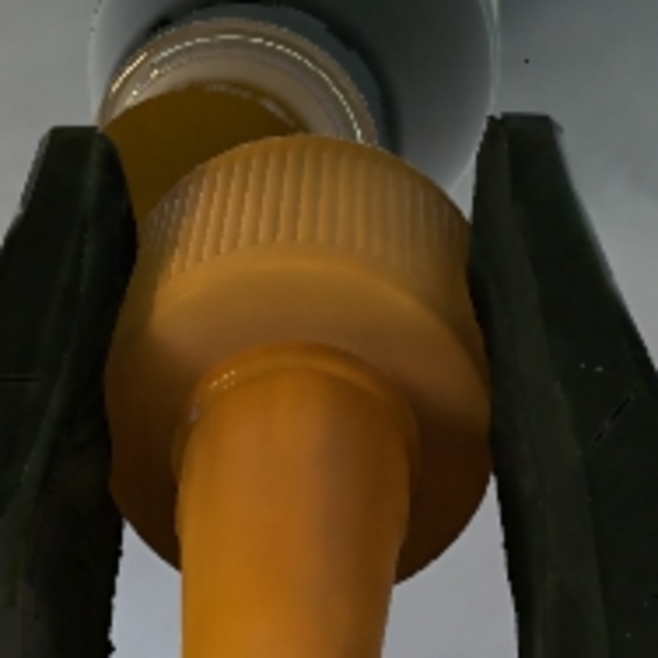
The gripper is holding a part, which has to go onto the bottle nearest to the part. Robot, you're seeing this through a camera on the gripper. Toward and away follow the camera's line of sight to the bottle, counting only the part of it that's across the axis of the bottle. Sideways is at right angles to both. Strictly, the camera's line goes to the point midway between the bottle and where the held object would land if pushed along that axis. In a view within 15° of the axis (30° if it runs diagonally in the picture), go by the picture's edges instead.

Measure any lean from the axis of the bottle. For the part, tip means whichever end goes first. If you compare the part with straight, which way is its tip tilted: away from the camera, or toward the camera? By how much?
Toward the camera, 8 degrees
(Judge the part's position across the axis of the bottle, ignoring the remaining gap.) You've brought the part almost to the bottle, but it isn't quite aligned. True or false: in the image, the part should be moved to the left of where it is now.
True
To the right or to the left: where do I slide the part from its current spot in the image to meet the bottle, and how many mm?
To the left, 11.7 mm
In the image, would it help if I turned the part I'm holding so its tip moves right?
Yes
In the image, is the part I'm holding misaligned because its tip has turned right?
No
